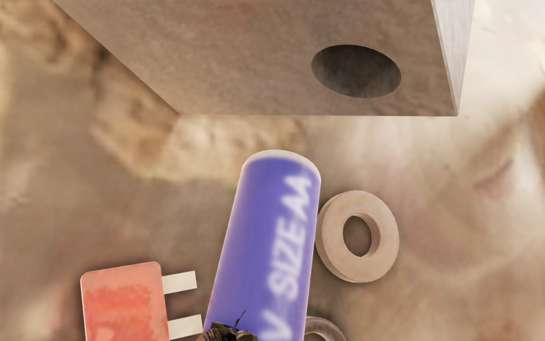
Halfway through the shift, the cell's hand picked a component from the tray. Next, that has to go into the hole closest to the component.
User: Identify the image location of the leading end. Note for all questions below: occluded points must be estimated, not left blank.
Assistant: (282, 168)

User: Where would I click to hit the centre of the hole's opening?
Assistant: (355, 73)

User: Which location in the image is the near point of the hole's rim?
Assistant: (364, 46)

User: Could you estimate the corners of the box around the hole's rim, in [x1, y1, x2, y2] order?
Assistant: [311, 44, 401, 98]

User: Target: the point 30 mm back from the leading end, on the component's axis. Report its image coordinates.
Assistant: (255, 323)

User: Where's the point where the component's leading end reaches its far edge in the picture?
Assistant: (279, 188)

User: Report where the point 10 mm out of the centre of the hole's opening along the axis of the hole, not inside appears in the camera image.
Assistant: (343, 123)

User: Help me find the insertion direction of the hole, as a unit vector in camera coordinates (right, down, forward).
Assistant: [0.26, -0.90, 0.34]

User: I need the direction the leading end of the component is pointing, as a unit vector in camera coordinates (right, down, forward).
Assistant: [0.15, -0.78, 0.61]

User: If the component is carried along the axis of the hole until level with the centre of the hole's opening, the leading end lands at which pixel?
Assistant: (302, 98)

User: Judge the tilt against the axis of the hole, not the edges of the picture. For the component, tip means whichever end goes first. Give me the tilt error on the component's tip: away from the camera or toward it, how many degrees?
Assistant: Away from the camera, 17.2°

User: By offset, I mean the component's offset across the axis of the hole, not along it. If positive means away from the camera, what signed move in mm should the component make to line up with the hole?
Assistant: -13.0 mm

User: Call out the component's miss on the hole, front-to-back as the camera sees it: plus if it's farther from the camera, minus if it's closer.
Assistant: +13.0 mm

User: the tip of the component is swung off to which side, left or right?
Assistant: left
